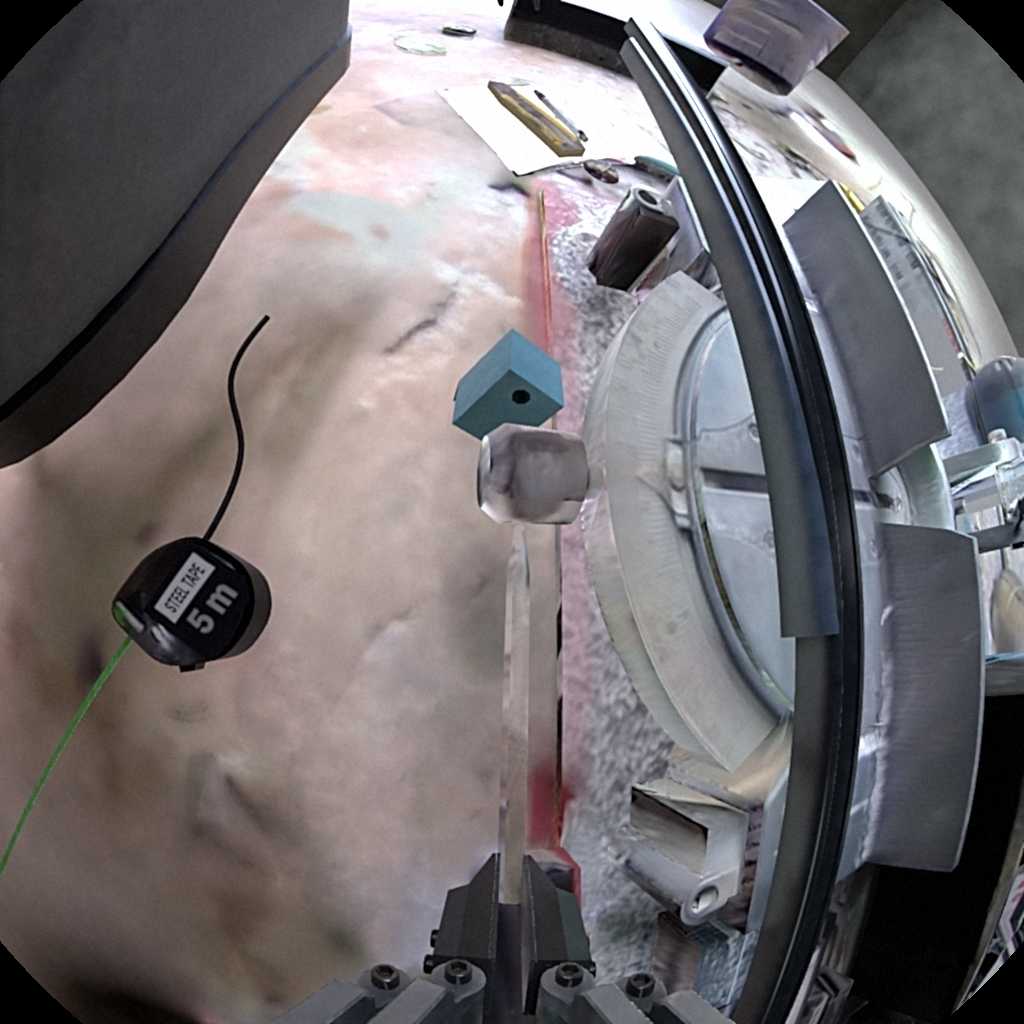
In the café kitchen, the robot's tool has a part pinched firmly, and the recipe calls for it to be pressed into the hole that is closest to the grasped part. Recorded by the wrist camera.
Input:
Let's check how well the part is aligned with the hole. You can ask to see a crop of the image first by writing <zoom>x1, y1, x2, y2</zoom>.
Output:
<zoom>420, 350, 690, 620</zoom>
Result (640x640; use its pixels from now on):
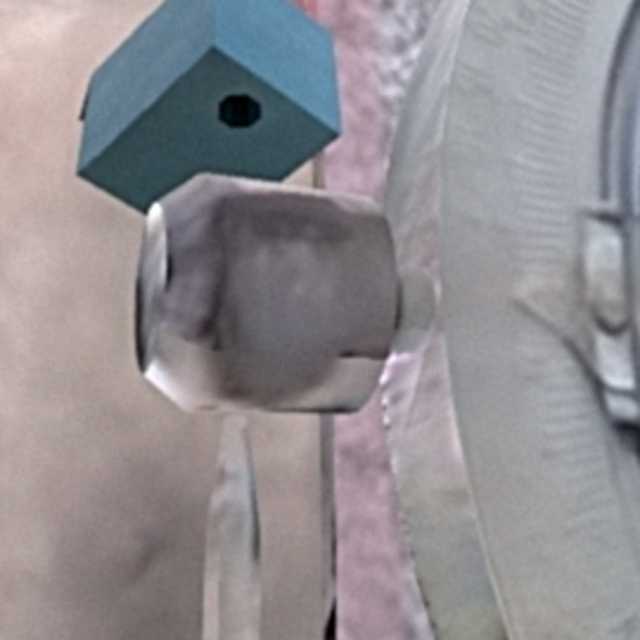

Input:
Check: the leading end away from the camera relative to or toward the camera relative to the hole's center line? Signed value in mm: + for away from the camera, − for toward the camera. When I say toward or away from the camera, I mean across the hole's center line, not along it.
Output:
6.5

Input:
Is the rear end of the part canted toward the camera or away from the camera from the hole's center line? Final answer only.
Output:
Away
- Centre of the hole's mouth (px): (239, 111)
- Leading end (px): (236, 420)
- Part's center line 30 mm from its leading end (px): (232, 587)
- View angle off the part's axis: 59°
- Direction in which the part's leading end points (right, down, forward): [0.02, -0.84, 0.54]
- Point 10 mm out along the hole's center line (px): (238, 143)
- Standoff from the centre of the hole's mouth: 71.7 mm
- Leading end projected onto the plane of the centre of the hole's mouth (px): (238, 135)
